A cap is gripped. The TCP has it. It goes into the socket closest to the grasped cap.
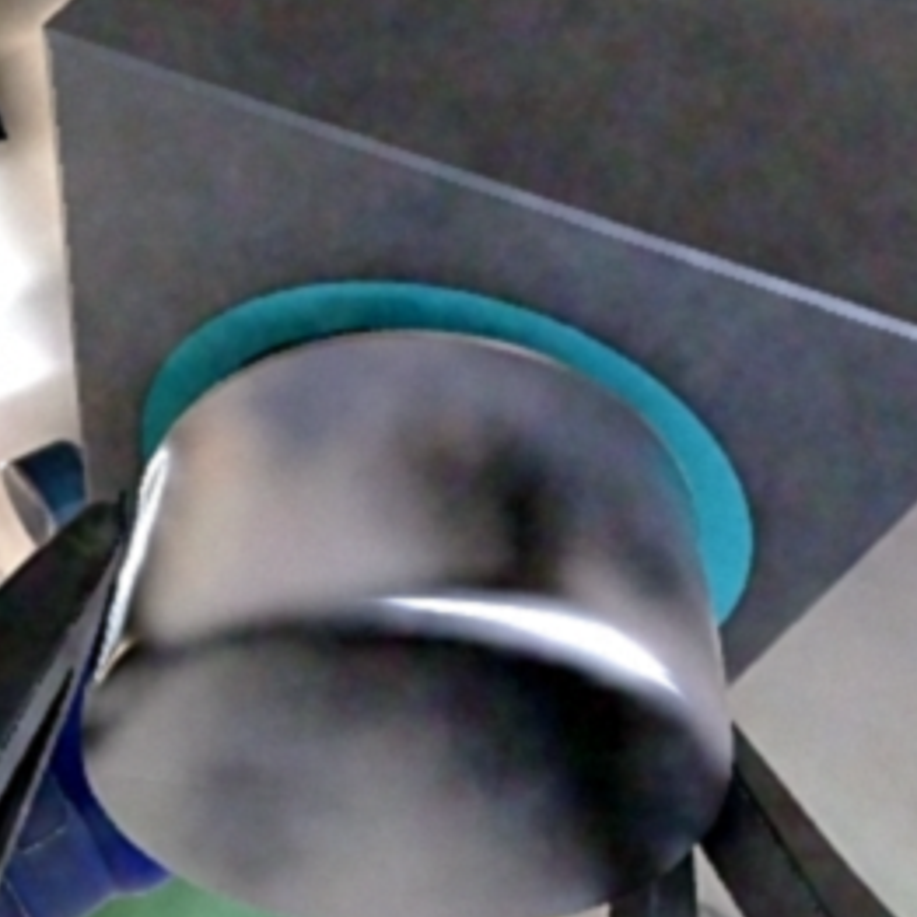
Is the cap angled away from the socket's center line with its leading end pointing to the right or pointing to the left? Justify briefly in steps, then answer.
Leading end at (418, 551)
30 mm back along its center line: (407, 752)
If it were straight, that would be at (355, 760)
The difference has a component of 47.1 px to the right
At about 9.11 px/mm, that's 47.1 / 9.11 = 5.2 mm
Its tail end leans asin(5.2 / 30) = 10° that way, so its leading end points to the left
Final answer: Left

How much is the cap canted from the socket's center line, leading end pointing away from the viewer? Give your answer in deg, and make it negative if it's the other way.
8

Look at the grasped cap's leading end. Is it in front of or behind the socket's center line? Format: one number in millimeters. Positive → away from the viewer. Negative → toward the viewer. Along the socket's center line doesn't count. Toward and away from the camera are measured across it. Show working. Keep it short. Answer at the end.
Leading end at (418, 551), socket at (433, 533)
Gap along the axis ≈ 9.5 mm
Pushed straight in, it lands at (435, 497)
Its miss has a component of 35.3 px toward the viewer
Scale that way ≈ 4.46 px/mm
Offset = 35.3 / 4.46 = 7.9 mm
Final answer: -7.9

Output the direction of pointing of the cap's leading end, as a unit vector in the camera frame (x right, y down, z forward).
[0.03, -0.70, 0.71]

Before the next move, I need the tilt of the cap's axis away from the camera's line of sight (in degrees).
47

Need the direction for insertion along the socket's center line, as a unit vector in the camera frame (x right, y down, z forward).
[0.23, -0.76, 0.61]
